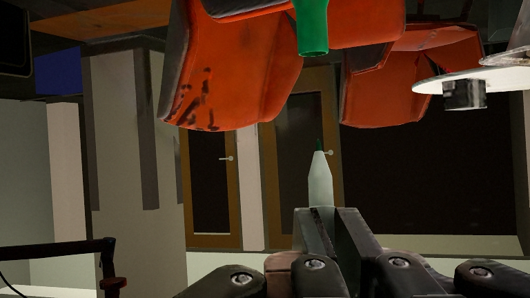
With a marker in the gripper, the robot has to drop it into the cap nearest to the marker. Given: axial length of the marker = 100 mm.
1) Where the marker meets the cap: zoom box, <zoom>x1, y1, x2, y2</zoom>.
<zoom>180, 20, 410, 250</zoom>
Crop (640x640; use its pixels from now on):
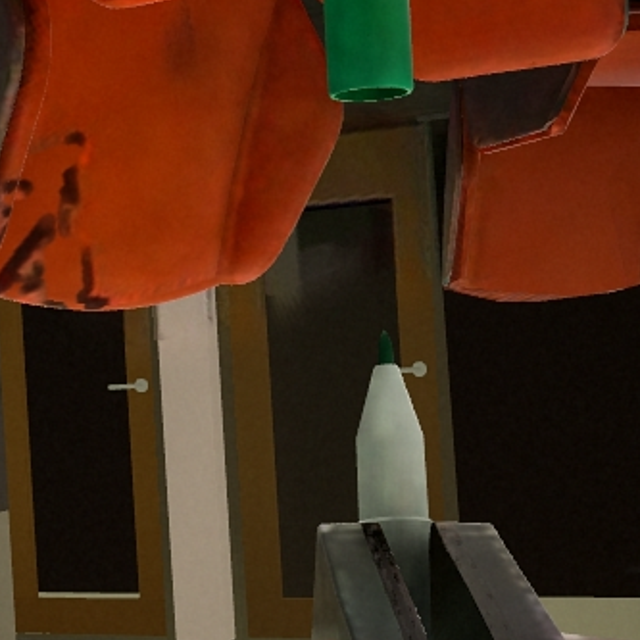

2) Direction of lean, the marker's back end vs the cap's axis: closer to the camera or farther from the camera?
closer

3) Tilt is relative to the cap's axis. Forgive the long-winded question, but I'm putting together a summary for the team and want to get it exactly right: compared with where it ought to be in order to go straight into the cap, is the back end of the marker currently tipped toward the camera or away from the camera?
Toward
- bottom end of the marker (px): (384, 328)
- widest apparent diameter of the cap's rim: 74 px
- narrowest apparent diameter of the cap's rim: 13 px
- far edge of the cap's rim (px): (371, 100)
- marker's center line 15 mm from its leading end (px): (390, 444)
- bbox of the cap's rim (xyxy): [334, 87, 407, 101]
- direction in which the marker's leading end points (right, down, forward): [-0.02, -0.97, 0.25]
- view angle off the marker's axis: 75°

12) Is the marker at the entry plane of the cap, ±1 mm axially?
no
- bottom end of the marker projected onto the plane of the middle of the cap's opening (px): (371, 94)
